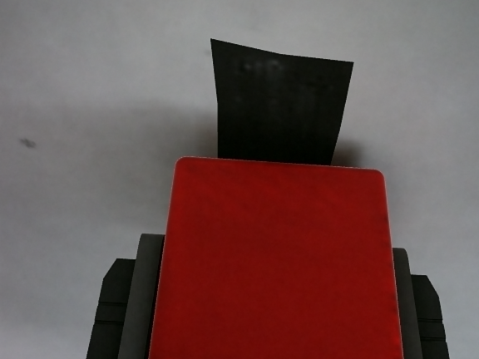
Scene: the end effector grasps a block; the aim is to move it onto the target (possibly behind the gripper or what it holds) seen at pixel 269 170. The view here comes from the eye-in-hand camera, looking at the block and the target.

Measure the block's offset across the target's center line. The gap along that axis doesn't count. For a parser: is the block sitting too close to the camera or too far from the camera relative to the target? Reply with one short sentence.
It is too far from the camera.
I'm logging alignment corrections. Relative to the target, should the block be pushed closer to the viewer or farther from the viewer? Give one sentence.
It should be pushed closer to the viewer.
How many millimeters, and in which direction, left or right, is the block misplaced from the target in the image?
3.0 mm, right
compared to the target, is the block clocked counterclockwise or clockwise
clockwise
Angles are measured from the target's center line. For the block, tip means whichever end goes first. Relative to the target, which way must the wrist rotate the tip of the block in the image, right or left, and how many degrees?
Right, 11 degrees
